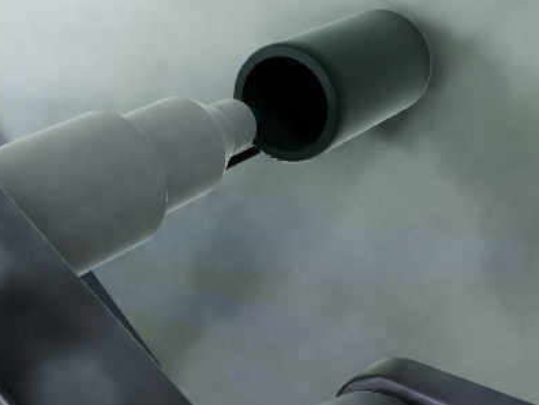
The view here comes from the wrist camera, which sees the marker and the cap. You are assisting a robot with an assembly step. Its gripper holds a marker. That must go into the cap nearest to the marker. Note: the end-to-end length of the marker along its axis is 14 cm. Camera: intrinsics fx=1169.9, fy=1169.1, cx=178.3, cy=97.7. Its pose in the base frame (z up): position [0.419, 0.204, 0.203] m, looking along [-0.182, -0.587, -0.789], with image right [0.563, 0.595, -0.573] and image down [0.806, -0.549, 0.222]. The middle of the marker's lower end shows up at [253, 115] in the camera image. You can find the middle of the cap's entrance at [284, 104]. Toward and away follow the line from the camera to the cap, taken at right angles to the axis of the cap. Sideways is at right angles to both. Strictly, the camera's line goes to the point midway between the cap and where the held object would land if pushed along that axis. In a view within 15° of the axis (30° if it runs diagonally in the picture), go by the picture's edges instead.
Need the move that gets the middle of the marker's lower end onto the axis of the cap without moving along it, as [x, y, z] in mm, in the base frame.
[1.3, 3.9, 0.0]

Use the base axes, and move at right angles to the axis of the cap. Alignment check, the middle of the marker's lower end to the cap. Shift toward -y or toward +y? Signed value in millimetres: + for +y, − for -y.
3.9

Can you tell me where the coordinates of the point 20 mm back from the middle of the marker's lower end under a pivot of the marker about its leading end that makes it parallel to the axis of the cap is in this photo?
[172, 151]

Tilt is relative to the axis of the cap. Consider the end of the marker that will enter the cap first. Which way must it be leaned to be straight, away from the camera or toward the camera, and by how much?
Away from the camera, 4°

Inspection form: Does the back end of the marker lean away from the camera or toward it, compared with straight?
The back end leans 4° away from the camera.

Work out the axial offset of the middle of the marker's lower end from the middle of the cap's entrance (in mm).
2.2

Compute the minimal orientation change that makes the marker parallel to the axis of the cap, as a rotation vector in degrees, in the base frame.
[-4, 1, 0]

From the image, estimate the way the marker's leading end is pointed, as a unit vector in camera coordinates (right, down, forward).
[0.63, -0.25, 0.74]

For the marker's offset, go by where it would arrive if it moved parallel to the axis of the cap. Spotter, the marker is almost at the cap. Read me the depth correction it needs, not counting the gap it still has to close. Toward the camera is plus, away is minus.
+4.1 mm

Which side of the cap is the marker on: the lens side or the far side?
the far side

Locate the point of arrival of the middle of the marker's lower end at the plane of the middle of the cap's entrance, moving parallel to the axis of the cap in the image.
[261, 111]

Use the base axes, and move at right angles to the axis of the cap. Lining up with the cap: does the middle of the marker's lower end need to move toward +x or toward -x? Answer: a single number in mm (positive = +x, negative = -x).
1.3
